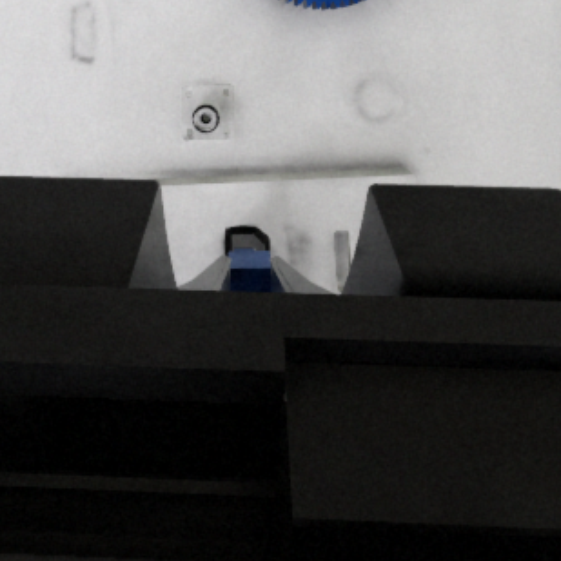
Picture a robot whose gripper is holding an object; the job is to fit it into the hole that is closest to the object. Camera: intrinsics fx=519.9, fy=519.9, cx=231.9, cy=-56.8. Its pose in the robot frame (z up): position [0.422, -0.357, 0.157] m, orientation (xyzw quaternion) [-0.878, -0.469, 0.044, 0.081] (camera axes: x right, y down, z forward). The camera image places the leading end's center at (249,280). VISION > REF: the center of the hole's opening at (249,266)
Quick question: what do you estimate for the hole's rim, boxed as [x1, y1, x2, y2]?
[231, 233, 266, 301]
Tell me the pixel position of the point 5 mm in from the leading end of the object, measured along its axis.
(249,286)
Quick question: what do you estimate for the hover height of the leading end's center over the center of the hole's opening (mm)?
4.2
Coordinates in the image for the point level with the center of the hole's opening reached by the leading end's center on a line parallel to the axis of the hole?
(249,274)
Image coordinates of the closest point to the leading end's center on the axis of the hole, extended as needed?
(249,272)
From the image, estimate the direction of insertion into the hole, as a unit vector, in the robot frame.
[0.00, 0.00, -1.00]
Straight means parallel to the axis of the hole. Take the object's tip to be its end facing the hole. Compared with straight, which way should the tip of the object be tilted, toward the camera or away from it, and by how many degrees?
Toward the camera, 5°
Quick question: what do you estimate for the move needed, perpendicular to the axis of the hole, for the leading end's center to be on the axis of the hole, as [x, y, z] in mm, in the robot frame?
[-1.7, 1.0, 0.0]
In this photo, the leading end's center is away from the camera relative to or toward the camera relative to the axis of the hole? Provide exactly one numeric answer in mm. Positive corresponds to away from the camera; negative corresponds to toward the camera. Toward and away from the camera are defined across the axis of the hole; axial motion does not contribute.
2.0
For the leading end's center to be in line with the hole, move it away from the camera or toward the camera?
Toward
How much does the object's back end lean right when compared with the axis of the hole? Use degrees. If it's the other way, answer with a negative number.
-1
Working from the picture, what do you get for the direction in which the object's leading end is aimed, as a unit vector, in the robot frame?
[0.09, -0.03, -1.00]
